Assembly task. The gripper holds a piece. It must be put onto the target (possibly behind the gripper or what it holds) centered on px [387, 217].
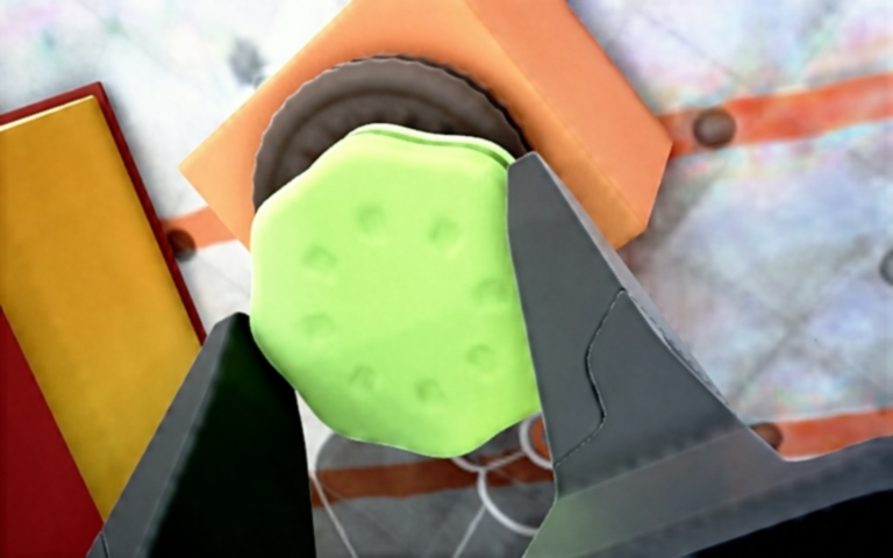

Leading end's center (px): [421, 283]
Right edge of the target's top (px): [536, 230]
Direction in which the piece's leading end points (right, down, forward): [0.24, -0.37, 0.90]
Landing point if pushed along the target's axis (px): [454, 240]

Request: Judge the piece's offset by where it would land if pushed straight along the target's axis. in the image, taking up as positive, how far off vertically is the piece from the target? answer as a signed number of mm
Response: -3 mm

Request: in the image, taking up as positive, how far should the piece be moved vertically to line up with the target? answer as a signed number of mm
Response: +3 mm
